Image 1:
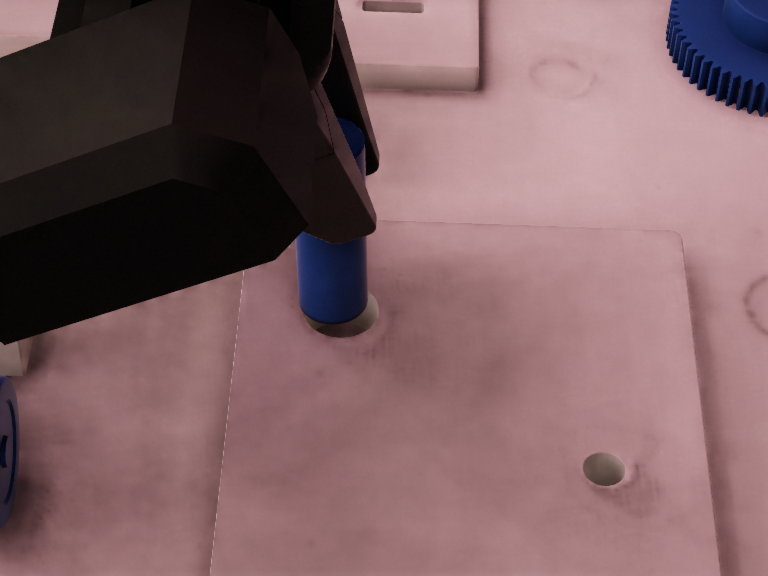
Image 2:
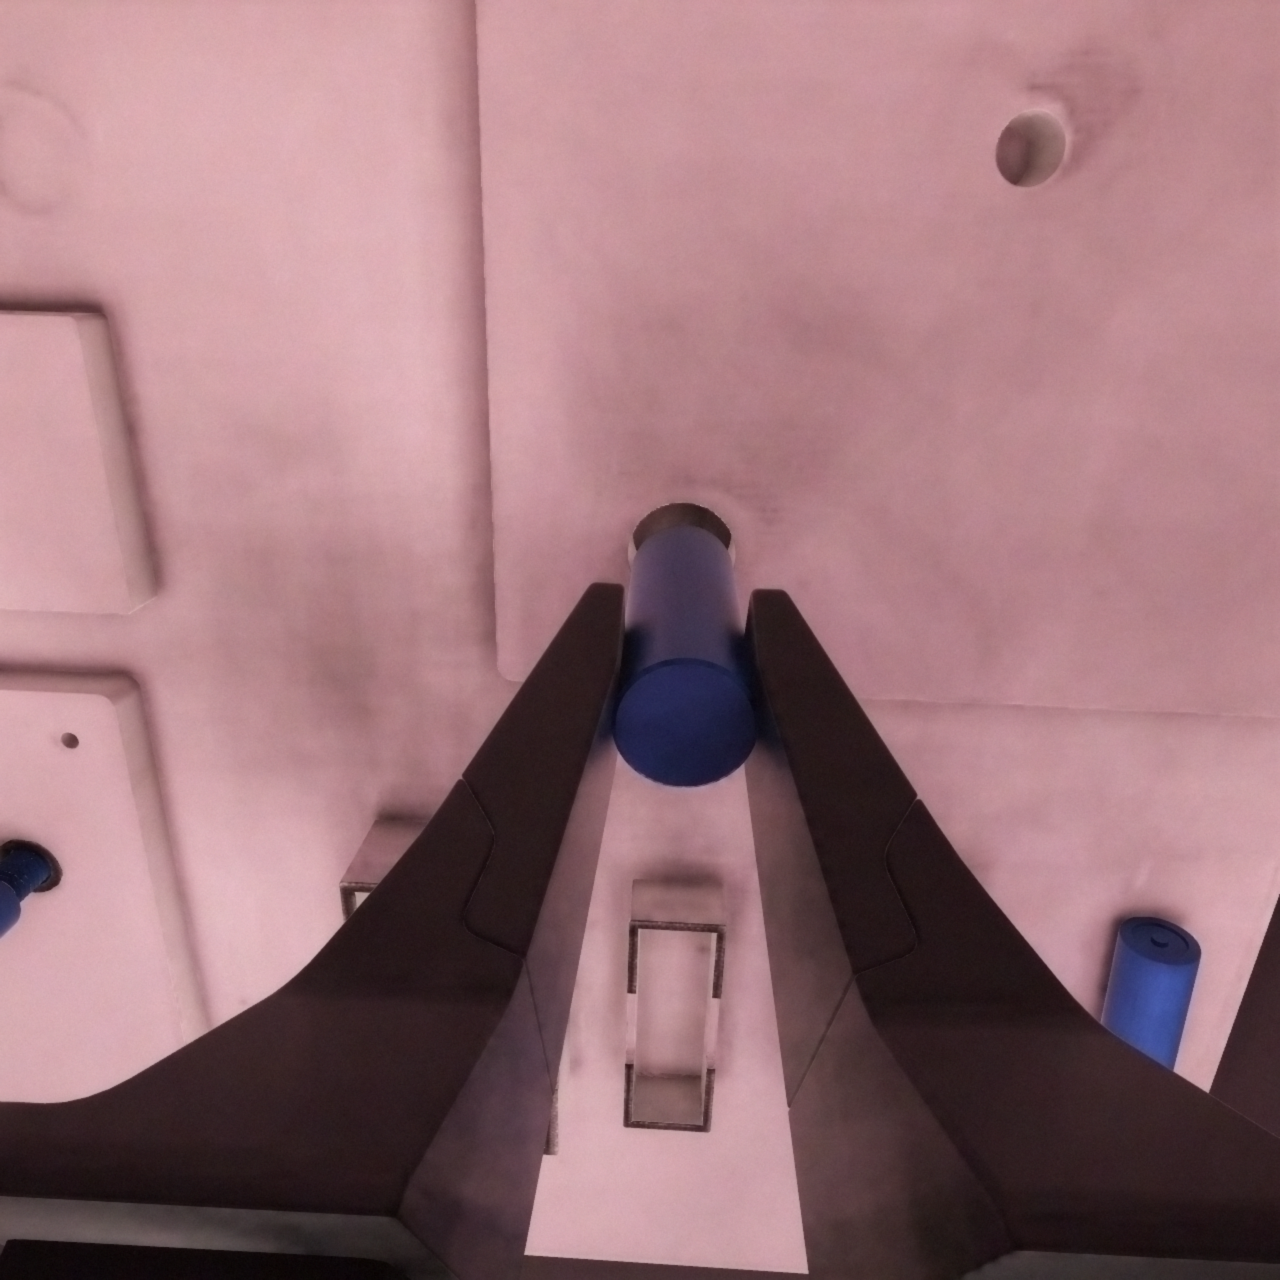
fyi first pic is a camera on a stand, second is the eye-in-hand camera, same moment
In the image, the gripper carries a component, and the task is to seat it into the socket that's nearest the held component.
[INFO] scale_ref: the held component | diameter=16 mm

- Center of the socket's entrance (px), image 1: (341, 309)
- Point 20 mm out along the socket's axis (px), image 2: (681, 596)
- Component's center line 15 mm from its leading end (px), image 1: (331, 255)
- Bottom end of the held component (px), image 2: (682, 572)
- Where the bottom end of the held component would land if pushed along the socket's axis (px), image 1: (333, 310)

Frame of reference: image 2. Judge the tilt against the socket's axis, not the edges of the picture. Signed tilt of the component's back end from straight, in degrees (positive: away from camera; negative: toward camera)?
+2°

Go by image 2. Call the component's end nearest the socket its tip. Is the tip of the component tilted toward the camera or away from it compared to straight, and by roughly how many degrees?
Toward the camera, 2°

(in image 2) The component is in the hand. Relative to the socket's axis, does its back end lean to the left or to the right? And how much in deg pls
Right, 1°

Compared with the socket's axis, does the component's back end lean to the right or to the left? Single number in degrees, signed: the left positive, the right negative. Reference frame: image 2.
-1
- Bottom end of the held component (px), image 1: (333, 300)

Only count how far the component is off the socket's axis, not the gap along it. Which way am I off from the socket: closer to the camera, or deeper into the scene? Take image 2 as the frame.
Deeper into the scene.
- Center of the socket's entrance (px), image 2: (681, 555)
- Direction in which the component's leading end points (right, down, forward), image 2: [0.04, -0.40, 0.92]
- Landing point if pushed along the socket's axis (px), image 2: (682, 566)
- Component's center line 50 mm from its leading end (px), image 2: (684, 726)
